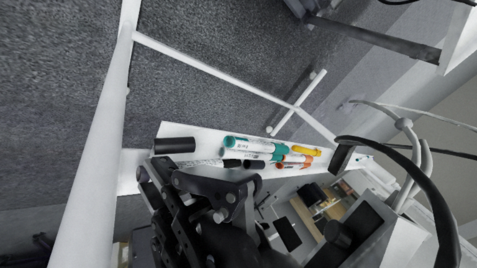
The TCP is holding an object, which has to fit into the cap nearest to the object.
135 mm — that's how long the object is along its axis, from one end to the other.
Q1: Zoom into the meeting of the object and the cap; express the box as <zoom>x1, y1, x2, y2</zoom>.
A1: <zoom>180, 100, 280, 200</zoom>
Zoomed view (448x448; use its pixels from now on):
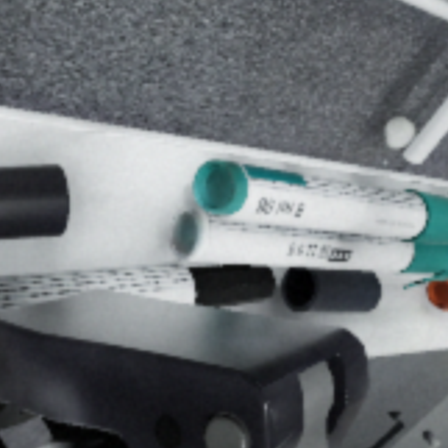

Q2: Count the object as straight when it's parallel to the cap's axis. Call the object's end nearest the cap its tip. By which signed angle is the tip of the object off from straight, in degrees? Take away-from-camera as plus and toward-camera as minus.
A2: +3°

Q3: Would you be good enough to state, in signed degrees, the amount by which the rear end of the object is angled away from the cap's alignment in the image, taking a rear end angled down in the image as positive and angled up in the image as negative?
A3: +7°

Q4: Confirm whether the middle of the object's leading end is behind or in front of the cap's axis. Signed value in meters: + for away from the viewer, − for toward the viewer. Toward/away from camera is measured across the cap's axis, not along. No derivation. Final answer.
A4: -0.0050

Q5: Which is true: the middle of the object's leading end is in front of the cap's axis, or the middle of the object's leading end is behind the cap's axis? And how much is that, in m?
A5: in front, 0.0050 m

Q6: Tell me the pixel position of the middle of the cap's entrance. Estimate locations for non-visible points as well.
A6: (299, 286)

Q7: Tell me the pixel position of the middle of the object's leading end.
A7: (261, 281)

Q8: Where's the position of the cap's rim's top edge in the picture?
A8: (301, 266)

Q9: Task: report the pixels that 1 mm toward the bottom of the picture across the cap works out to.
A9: 2.7

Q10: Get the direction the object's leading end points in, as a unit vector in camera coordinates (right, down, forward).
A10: [0.68, 0.07, 0.73]

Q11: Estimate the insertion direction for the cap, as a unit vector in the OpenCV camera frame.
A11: [0.72, 0.18, 0.67]

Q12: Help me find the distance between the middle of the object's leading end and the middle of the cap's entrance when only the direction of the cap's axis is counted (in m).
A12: 0.0255 m

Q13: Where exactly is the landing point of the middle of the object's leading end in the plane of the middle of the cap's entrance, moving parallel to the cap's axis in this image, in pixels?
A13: (309, 285)
